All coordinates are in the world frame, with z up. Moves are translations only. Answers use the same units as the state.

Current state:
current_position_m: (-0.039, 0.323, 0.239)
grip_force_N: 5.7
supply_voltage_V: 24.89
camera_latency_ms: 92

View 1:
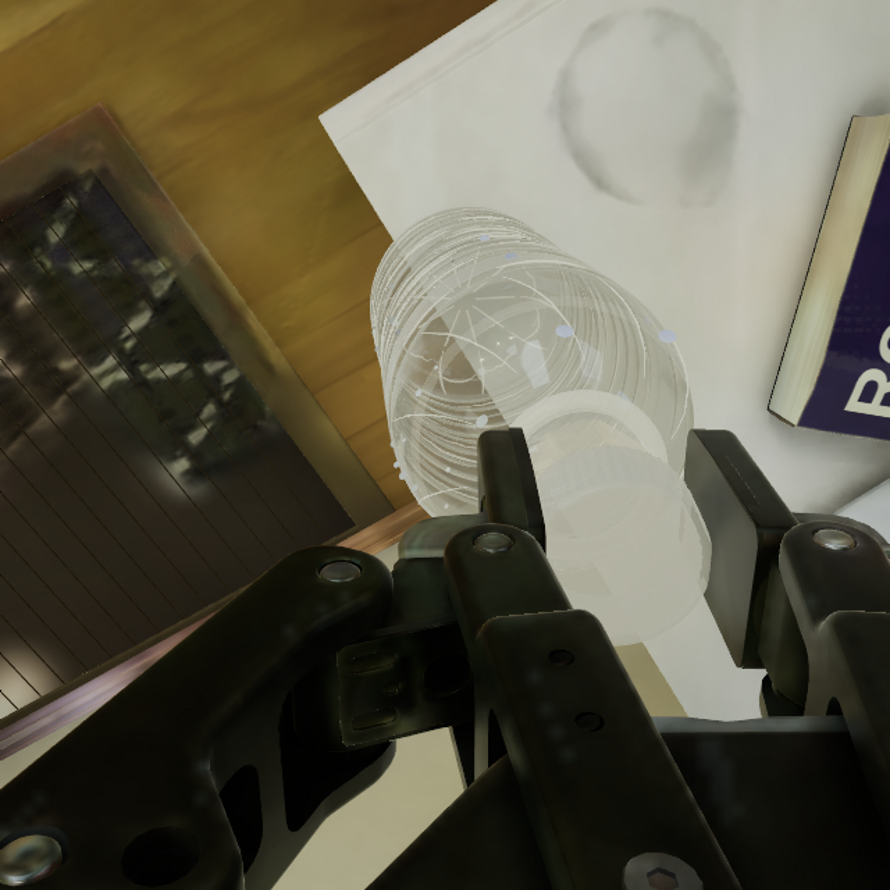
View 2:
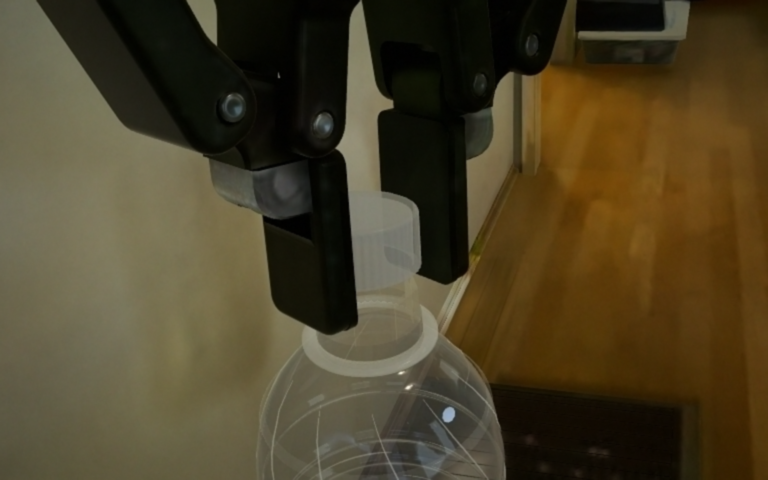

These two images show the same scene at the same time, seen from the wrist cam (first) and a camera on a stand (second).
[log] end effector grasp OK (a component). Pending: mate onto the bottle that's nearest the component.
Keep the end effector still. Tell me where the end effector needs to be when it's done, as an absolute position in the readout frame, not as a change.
(-0.039, 0.323, 0.239)
